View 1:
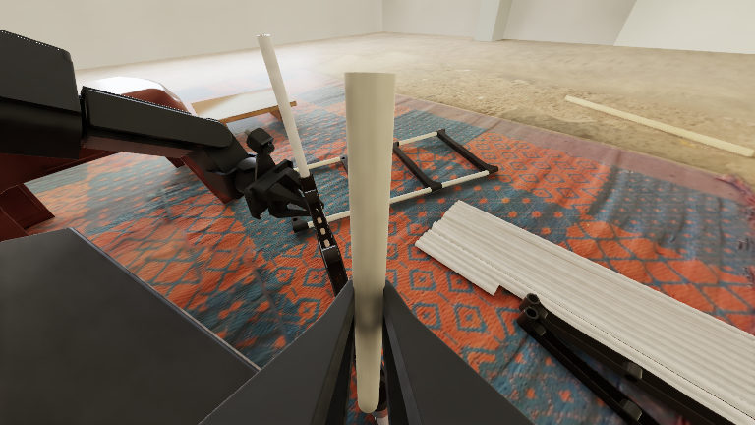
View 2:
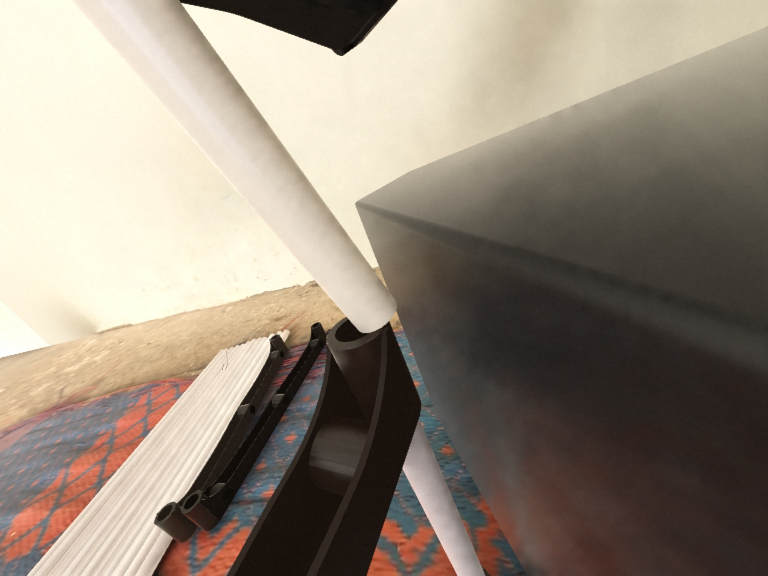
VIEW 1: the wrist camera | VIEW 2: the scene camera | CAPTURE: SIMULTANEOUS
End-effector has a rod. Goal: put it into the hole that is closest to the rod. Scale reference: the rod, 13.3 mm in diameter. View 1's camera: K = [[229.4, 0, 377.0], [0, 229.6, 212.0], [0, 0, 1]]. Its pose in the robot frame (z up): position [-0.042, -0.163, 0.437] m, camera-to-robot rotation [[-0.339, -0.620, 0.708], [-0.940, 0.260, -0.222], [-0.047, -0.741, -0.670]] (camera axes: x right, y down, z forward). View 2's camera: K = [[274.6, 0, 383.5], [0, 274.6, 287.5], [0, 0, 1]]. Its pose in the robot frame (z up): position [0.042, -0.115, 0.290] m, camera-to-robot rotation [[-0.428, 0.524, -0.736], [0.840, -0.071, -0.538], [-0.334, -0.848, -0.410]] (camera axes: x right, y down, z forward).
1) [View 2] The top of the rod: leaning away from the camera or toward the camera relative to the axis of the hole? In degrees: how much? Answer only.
Toward, 2 deg
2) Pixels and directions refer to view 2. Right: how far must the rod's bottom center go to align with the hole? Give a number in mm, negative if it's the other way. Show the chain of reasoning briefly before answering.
Bottom at [376, 314], hole at [356, 327]
Gap along the axis ≈ 2.9 mm
Pushed straight in, it lands at [380, 322]
Its miss has a component of 23.3 px right
Scale that way ≈ 3.45 px/mm
Offset = 23.3 / 3.45 = 6.8 mm
So: -6.8
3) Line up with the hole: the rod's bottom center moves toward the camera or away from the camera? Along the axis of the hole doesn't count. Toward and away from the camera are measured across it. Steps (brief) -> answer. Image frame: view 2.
Bottom at [376, 314], hole at [356, 327]
Gap along the axis ≈ 2.9 mm
Pushed straight in, it lands at [380, 322]
Its miss has a component of 5.7 px toward the camera
Scale that way ≈ 1.73 px/mm
Offset = 5.7 / 1.73 = 3.3 mm
So: Away
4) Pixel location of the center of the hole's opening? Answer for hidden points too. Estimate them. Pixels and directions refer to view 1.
[378, 392]
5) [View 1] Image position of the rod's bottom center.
[368, 400]
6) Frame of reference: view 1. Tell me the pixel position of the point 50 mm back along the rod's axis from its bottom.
[368, 355]
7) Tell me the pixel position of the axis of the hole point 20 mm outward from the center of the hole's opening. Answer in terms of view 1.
[376, 384]
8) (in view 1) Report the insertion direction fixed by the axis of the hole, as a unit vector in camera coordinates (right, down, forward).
[0.05, 0.74, 0.67]
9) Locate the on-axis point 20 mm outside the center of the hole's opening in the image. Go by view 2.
[328, 267]
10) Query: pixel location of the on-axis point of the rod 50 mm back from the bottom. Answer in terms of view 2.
[242, 145]
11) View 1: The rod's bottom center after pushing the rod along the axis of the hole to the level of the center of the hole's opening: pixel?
[368, 401]
